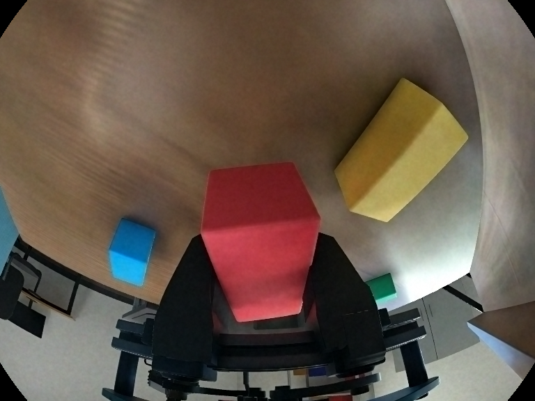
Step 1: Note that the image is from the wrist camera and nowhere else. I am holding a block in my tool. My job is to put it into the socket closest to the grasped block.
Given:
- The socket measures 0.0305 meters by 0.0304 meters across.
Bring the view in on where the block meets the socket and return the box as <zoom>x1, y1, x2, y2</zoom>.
<zoom>140, 120, 400, 380</zoom>
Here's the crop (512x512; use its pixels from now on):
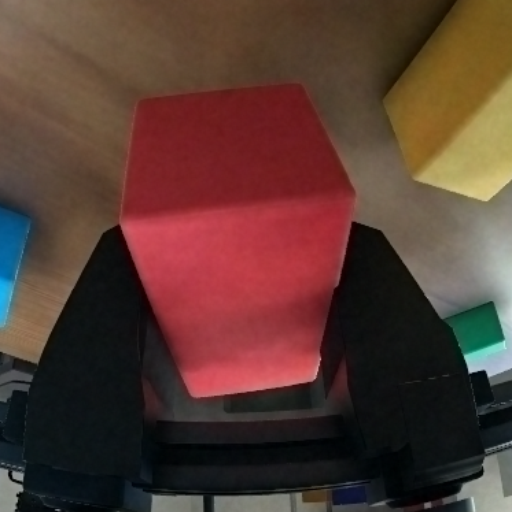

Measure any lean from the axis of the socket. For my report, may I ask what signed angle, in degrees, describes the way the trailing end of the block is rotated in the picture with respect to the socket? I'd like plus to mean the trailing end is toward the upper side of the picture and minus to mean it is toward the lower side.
+8°

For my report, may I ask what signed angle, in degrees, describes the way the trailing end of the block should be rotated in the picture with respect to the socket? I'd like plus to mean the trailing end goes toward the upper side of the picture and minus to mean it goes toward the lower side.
-8°

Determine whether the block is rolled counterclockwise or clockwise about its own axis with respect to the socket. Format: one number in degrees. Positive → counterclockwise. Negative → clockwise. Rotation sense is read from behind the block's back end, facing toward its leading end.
+6

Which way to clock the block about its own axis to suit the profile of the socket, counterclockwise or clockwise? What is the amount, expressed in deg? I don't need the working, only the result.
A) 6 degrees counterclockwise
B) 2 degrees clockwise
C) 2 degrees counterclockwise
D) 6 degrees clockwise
D

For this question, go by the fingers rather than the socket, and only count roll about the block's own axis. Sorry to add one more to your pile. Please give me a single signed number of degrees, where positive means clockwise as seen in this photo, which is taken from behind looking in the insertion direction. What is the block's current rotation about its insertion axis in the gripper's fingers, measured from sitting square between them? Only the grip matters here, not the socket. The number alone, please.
-6

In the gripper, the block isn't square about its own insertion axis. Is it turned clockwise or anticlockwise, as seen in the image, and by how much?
anticlockwise, 6°

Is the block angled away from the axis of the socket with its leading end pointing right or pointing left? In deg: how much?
right, 1 degree
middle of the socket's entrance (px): (272, 364)
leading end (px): (245, 338)
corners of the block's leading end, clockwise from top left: (183, 297), (292, 283), (316, 382), (190, 399)
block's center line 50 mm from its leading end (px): (232, 194)
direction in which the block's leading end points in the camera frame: [0.03, 0.78, 0.63]
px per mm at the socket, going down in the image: 3.0
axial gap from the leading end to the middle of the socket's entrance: 28.0 mm
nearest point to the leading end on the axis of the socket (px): (275, 335)
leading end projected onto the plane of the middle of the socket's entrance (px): (248, 366)
